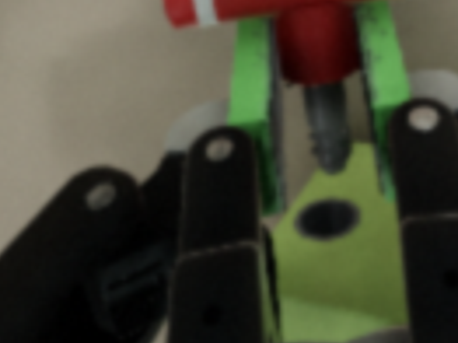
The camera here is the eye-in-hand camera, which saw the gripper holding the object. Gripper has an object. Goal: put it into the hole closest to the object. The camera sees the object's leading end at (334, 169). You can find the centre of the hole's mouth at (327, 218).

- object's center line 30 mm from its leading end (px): (316, 38)
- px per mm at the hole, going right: 4.1
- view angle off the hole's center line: 58°
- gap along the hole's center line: 16.7 mm
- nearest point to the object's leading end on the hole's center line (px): (319, 149)
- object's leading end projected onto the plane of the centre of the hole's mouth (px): (343, 242)
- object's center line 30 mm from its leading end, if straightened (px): (319, 38)

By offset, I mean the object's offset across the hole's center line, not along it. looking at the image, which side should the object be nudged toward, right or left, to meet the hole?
left

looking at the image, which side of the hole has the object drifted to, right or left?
right

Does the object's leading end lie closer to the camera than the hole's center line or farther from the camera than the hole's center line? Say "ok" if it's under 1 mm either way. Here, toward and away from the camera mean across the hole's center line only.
closer

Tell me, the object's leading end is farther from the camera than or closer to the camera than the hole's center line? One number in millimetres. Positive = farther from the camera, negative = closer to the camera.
-9.7

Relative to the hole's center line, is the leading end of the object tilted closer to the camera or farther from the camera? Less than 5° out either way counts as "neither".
neither
